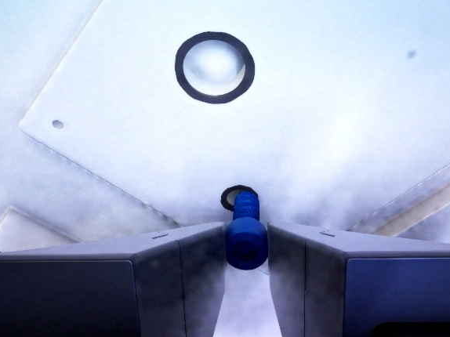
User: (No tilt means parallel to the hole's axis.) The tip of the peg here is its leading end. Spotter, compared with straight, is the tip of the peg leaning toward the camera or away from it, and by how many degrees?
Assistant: Away from the camera, 16°
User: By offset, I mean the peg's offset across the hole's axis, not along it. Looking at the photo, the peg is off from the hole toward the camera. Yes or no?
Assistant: Yes
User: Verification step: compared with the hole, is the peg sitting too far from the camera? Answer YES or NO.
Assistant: NO
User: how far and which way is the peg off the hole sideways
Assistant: 2 mm right
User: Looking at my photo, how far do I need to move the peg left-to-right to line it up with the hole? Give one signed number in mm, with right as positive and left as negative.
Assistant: -2 mm
